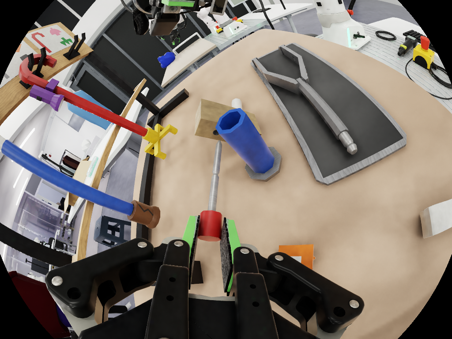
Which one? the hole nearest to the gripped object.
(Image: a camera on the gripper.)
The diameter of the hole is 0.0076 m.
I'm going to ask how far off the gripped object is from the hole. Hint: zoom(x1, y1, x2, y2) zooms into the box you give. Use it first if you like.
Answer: zoom(180, 80, 280, 180)
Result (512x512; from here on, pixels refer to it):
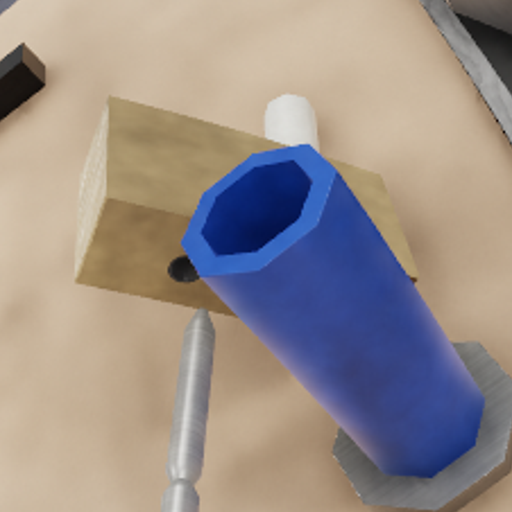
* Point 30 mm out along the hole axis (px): (195, 360)
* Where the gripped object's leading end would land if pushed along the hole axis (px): (197, 261)

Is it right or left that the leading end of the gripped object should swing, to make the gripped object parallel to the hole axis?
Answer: Left

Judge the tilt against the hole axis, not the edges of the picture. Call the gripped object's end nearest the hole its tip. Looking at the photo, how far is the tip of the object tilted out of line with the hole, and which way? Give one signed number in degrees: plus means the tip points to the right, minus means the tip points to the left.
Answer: 9°
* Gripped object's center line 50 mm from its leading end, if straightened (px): (222, 498)
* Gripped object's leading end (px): (202, 312)
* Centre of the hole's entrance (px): (186, 269)
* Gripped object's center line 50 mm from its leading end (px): (181, 493)
